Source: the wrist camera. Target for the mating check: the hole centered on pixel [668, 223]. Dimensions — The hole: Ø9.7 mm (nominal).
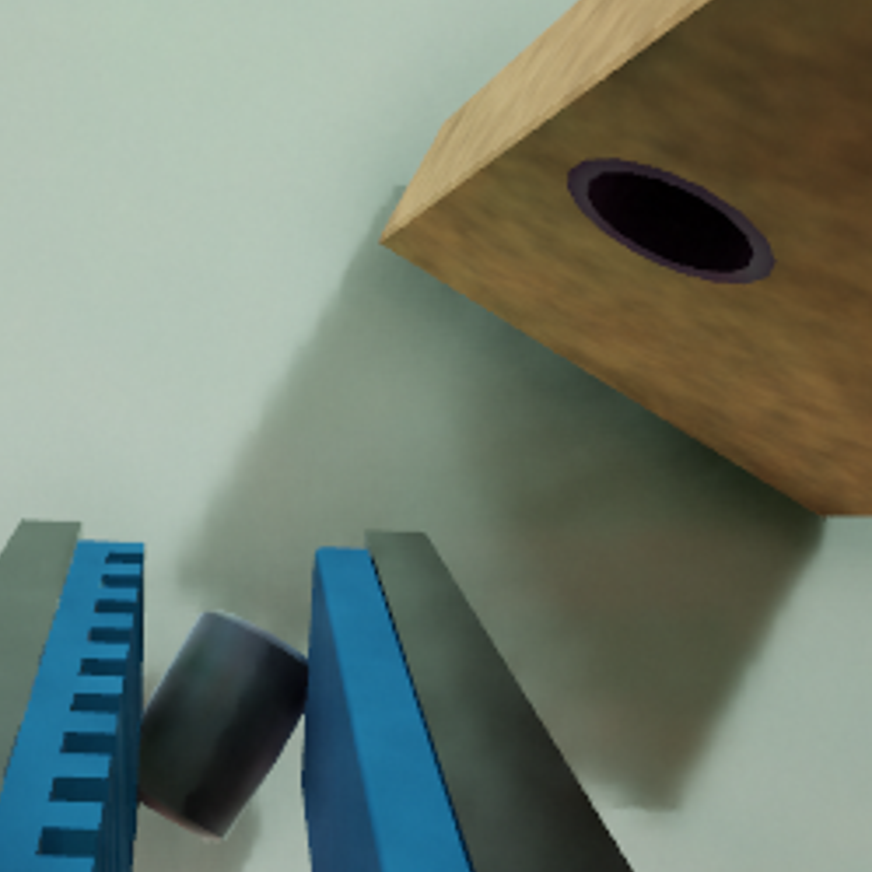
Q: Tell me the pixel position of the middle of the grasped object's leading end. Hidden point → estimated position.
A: (265, 639)

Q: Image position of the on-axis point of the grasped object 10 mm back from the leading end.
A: (182, 781)

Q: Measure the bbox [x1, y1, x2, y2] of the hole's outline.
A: [586, 172, 754, 272]

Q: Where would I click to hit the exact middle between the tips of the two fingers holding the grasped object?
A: (218, 664)

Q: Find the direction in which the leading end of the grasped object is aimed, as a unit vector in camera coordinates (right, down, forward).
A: [0.50, -0.85, 0.14]

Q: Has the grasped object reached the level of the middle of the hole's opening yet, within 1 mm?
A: no

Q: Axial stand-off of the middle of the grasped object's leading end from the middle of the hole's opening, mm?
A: 30.6 mm

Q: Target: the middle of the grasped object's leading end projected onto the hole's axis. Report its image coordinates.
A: (397, 709)

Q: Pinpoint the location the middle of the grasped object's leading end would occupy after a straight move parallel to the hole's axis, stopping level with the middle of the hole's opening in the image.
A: (507, 205)

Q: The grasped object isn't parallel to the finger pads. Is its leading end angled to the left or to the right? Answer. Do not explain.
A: right

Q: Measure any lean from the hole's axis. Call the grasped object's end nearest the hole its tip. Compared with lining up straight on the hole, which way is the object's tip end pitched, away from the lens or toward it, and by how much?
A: Away from the lens, 7°

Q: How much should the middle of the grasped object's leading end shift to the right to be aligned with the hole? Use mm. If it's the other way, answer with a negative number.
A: 8.6

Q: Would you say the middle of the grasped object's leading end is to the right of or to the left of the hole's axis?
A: left

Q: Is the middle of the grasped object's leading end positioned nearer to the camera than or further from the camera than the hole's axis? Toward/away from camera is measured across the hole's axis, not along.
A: further

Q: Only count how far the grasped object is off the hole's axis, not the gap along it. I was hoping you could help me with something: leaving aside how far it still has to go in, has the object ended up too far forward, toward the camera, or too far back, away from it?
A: back
